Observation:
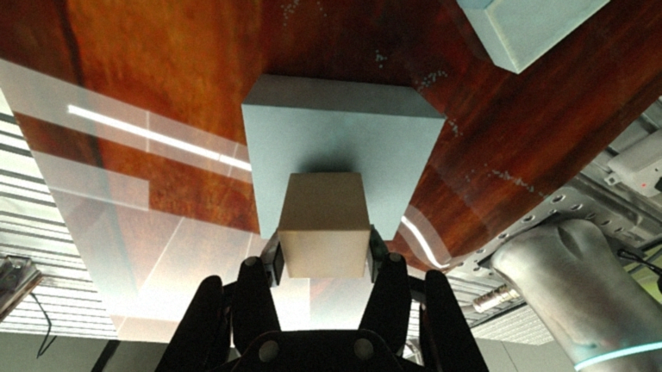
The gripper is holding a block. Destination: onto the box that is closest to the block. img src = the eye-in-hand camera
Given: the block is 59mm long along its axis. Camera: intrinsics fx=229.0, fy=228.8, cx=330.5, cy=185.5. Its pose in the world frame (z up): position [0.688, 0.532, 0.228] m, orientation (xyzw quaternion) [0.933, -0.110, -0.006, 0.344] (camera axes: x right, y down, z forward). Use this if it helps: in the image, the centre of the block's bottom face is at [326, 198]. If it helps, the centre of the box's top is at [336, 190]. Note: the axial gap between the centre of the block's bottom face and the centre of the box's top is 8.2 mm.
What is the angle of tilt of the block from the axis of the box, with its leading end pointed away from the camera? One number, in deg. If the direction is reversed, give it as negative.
1
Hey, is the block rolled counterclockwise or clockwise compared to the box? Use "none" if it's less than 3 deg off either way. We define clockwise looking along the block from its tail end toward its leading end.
counterclockwise
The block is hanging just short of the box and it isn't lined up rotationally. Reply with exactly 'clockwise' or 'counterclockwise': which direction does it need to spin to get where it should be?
clockwise
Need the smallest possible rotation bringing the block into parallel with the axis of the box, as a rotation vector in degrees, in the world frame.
[2, 3, 0]
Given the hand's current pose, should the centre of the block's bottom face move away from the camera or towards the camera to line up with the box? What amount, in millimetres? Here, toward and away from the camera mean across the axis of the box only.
towards, 1 mm
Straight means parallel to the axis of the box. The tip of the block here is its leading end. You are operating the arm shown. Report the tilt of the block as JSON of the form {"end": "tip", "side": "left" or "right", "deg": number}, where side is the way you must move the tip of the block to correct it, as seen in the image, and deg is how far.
{"end": "tip", "side": "left", "deg": 3}
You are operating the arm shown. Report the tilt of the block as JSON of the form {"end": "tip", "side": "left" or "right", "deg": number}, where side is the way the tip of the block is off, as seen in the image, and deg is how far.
{"end": "tip", "side": "right", "deg": 3}
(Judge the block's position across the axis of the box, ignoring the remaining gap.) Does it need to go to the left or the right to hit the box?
right
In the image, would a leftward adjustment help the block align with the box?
No
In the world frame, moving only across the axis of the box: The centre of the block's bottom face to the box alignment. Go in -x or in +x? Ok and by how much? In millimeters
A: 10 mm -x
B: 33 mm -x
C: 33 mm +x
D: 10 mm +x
D
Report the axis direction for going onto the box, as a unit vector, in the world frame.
[0.00, 0.00, -1.00]
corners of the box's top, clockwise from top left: [239, 103], [446, 118], [393, 240], [261, 239]
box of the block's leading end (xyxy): [289, 171, 361, 220]
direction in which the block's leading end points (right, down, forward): [0.00, -0.63, 0.78]
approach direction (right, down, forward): [-0.06, -0.64, 0.76]
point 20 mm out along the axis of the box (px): [338, 205]
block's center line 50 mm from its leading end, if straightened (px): [329, 246]
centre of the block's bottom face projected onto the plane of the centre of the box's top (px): [325, 191]
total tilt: 4 deg
